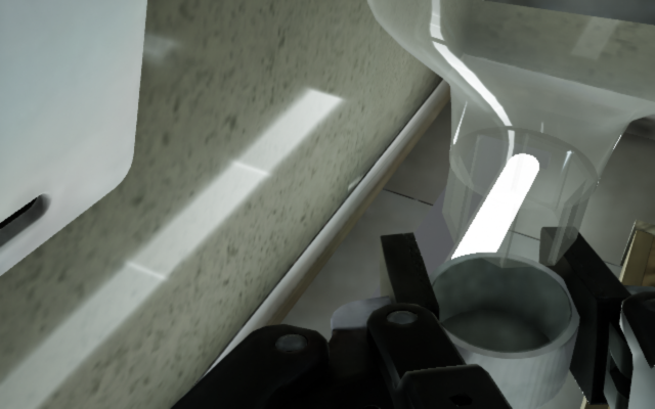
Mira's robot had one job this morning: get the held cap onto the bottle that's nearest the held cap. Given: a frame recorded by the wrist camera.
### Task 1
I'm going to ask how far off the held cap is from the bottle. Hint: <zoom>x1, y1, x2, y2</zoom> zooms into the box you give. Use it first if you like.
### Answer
<zoom>365, 119, 655, 409</zoom>
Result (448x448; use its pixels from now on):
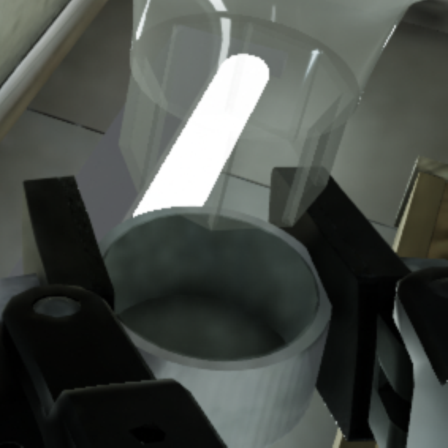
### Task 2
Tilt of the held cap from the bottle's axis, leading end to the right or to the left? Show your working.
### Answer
Leading end at [207, 281]
10 mm back along its center line: [199, 337]
If it were straight, that would be at [193, 336]
The difference has a component of 6.4 px to the right
At about 7.89 px/mm, that's 6.4 / 7.89 = 0.8 mm
Its tail end leans asin(0.8 / 10) = 5° that way, so its leading end points to the left
=> left
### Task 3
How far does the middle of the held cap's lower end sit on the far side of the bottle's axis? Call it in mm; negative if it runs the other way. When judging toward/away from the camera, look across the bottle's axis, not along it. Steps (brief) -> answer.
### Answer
Leading end at [207, 281], bottle at [220, 164]
Gap along the axis ≈ 14.3 mm
Pushed straight on, it lands at [229, 194]
Its miss has a component of 26.6 px nearer to the camera
Scale that way ≈ 5.02 px/mm
Offset = 26.6 / 5.02 = 5.3 mm
=> -5.3
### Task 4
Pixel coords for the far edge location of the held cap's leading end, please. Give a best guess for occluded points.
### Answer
[225, 207]
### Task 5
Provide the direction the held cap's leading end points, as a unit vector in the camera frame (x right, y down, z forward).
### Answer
[-0.03, -0.81, -0.59]
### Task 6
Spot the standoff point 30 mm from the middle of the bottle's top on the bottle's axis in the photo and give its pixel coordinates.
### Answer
[178, 334]
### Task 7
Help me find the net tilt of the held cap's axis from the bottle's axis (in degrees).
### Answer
5
